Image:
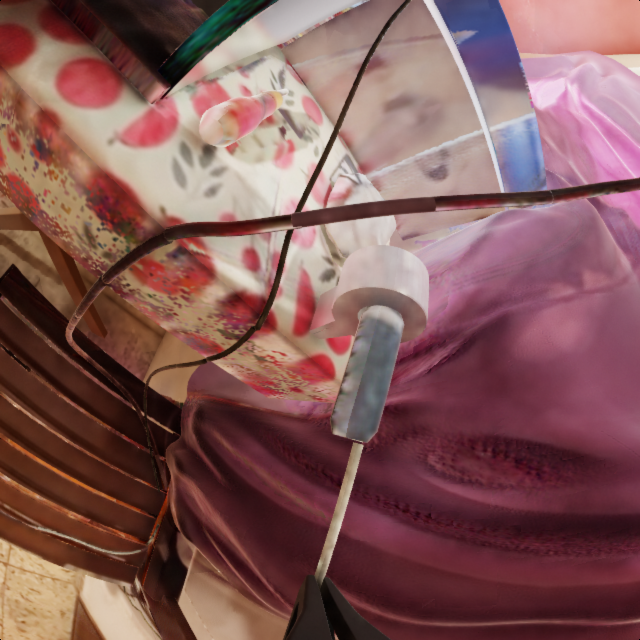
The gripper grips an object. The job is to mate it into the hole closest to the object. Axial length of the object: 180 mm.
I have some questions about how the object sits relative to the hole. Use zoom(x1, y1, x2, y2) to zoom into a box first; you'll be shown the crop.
zoom(230, 200, 500, 470)
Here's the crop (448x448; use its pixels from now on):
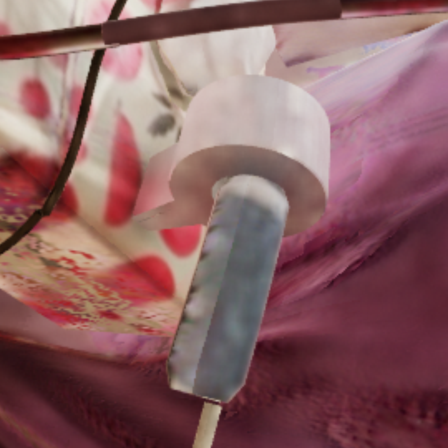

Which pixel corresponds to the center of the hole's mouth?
(246, 197)

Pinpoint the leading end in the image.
(256, 186)

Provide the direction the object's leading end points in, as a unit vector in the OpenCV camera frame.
[0.28, -0.89, 0.36]

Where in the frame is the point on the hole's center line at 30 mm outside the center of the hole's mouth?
(232, 281)

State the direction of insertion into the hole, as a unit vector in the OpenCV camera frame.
[0.24, -0.81, 0.54]

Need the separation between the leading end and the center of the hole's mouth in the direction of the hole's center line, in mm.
3 mm

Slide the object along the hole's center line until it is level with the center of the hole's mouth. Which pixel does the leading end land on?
(257, 179)

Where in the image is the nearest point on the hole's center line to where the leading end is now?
(245, 205)

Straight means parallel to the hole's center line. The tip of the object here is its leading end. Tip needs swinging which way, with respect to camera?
Away from the camera.

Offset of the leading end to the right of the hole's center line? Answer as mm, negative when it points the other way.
2

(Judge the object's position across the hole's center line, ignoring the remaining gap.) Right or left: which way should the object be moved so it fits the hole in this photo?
left

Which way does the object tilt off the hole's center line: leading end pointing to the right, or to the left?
right

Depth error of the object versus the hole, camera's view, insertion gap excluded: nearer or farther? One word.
nearer

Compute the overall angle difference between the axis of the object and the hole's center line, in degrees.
11.7 deg
